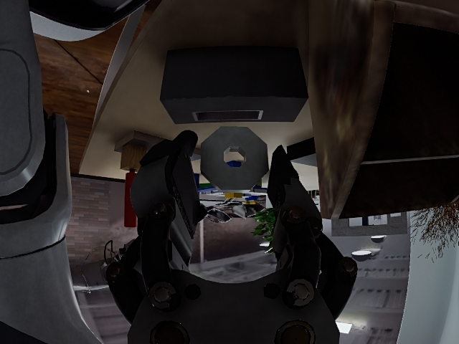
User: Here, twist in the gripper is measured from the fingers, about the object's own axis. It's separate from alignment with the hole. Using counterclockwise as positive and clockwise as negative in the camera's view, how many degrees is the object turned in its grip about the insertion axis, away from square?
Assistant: -6°

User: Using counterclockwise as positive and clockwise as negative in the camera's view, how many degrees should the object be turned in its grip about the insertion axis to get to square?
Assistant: +6°

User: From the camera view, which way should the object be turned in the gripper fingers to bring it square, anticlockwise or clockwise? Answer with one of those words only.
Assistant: anticlockwise

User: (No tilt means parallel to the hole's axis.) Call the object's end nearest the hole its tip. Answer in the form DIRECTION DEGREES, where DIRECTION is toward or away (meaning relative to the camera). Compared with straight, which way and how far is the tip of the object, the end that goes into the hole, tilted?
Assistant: away 5

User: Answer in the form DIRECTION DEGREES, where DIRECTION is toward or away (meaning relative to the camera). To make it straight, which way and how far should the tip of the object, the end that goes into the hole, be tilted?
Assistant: toward 5

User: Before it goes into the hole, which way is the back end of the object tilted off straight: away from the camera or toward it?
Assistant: The back end is tilted 5° toward the camera.

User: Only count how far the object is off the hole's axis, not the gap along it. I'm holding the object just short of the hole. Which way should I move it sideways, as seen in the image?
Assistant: Left.

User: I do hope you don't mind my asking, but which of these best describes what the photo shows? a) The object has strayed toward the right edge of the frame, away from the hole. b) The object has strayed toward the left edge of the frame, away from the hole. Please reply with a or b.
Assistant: a

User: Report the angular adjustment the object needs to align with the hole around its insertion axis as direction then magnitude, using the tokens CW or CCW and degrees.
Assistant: CCW 5

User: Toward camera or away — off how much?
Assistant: 10.3 mm toward the camera.
